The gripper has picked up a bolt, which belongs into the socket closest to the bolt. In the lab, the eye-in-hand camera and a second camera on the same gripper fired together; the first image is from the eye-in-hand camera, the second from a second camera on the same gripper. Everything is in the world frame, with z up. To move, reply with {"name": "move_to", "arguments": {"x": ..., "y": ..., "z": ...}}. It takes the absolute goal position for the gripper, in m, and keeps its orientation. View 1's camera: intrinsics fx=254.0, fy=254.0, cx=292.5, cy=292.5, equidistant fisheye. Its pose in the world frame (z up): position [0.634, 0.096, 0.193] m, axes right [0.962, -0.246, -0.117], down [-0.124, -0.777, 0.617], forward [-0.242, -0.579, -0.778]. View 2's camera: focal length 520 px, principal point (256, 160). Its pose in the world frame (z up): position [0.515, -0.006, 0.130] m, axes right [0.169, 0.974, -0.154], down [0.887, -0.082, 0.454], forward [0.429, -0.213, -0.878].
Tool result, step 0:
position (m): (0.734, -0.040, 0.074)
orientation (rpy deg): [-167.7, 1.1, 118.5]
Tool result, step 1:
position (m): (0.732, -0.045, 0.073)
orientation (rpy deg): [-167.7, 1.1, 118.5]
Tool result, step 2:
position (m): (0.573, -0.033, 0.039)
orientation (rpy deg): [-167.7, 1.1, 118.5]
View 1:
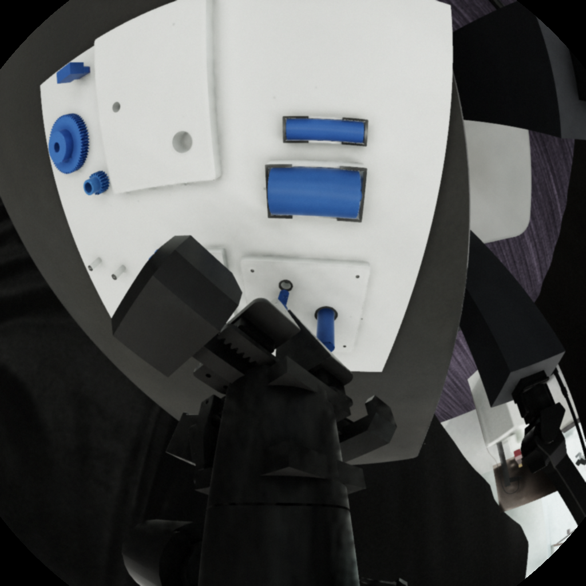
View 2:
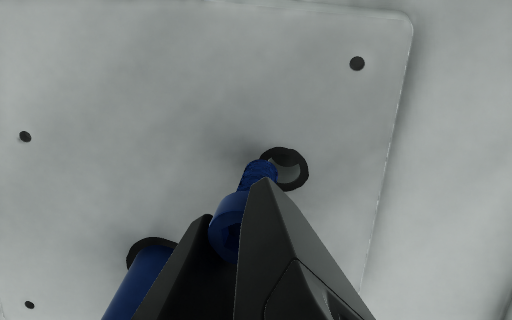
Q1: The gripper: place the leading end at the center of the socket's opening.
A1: {"name": "move_to", "arguments": {"x": 0.575, "y": -0.028, "z": 0.035}}

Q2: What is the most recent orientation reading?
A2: [-167.7, 1.1, 118.5]
